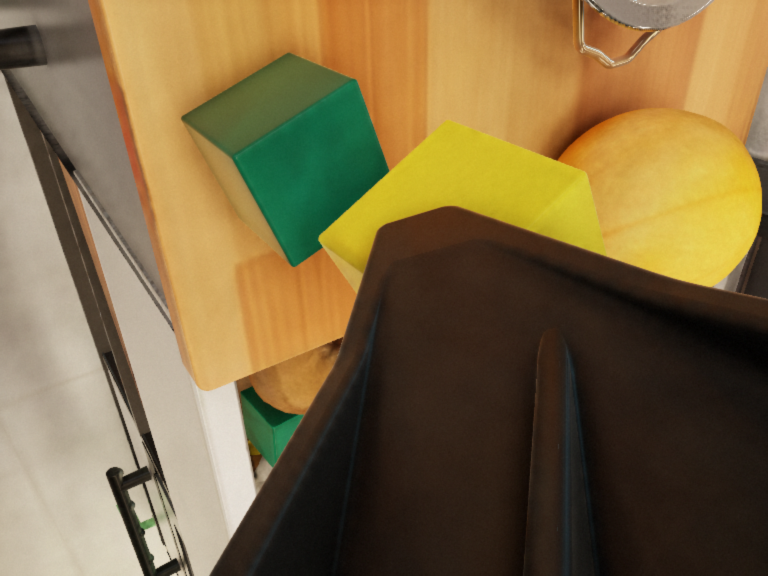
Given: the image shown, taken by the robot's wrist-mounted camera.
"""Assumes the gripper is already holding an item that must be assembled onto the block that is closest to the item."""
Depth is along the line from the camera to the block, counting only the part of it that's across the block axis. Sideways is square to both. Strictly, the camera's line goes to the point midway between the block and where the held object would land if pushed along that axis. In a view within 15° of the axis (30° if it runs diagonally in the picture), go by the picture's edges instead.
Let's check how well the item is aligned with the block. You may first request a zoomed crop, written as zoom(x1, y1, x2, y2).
zoom(190, 0, 580, 390)
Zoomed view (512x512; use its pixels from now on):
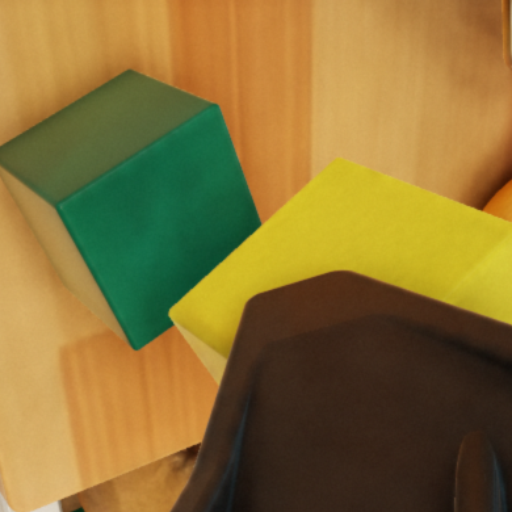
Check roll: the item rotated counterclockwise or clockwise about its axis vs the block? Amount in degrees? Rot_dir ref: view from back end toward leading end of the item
8.7° counterclockwise
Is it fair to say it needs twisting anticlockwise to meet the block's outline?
No
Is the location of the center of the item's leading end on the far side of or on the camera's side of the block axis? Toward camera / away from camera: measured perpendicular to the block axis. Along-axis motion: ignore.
far side
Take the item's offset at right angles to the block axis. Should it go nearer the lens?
Yes
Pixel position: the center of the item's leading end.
(296, 309)
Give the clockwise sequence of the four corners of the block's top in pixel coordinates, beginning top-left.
(55, 204), (222, 101), (276, 258), (135, 355)
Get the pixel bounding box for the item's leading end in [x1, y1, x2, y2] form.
[163, 153, 402, 445]
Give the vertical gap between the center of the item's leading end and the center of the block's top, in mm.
28
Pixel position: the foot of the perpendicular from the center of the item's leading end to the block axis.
(281, 301)
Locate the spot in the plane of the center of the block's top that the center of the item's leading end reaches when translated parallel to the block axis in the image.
(191, 241)
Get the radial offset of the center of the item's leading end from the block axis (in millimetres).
3
